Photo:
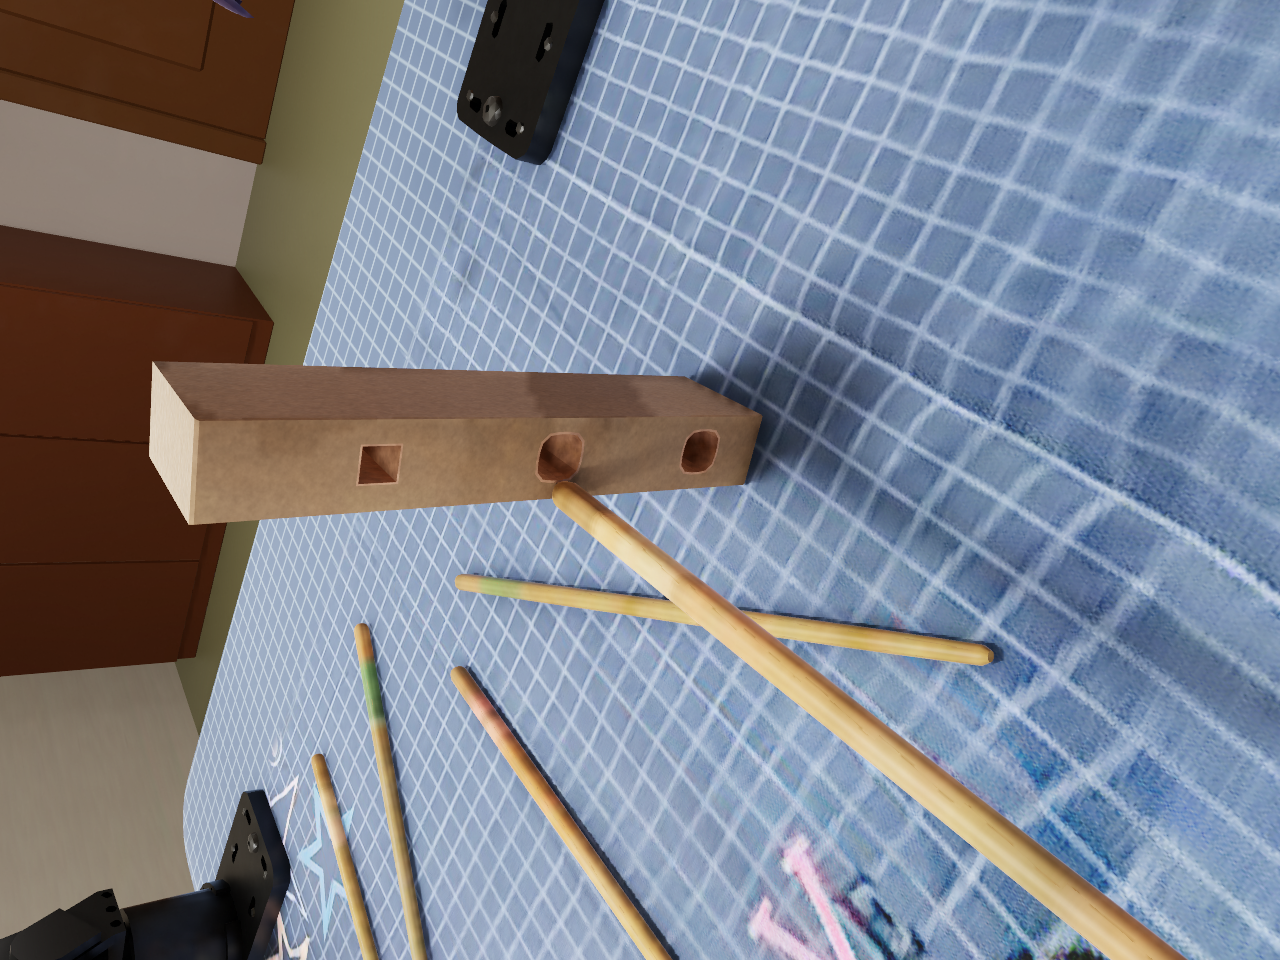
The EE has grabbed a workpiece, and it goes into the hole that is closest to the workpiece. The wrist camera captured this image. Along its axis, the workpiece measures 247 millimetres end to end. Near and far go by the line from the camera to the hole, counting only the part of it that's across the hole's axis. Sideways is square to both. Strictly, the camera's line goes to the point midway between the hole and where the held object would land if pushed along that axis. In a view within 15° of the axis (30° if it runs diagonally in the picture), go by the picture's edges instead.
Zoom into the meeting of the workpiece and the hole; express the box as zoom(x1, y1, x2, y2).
zoom(450, 390, 650, 590)
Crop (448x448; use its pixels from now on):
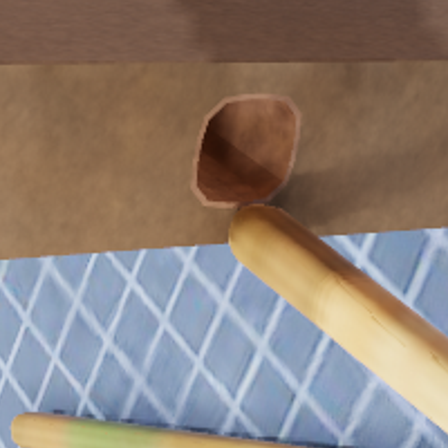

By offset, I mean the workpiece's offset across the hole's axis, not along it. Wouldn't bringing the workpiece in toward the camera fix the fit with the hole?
Yes

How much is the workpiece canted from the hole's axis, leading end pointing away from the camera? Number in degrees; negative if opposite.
+1

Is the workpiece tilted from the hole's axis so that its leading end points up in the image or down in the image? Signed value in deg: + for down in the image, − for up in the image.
-1
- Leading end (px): [247, 224]
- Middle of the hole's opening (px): [246, 151]
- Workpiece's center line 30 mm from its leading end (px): [391, 340]
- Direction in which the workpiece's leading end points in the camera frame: [-0.57, -0.40, 0.72]
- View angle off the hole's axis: 40°
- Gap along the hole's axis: 1.0 mm
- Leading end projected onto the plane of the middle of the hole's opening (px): [242, 221]
